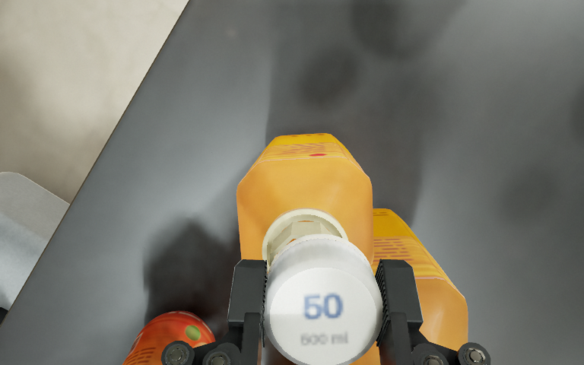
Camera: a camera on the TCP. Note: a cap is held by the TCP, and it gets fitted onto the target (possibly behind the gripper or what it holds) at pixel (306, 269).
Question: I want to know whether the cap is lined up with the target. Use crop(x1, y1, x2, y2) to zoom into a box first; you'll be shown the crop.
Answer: crop(250, 165, 450, 365)
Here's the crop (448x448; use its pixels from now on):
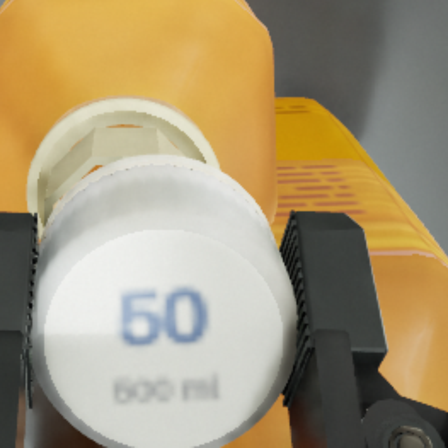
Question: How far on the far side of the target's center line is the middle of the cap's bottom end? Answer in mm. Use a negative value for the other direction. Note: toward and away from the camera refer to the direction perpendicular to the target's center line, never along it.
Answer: -2.2
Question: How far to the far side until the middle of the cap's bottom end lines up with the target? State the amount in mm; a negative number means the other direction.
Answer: +2.2
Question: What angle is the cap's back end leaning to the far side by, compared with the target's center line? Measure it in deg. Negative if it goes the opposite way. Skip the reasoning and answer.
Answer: +1
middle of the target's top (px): (125, 234)
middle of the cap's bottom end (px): (156, 268)
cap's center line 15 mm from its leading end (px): (161, 319)
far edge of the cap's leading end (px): (161, 379)
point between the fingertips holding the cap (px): (159, 236)
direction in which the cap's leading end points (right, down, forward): [0.02, -0.19, 0.98]
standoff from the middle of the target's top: 19.2 mm
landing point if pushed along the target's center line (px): (152, 219)
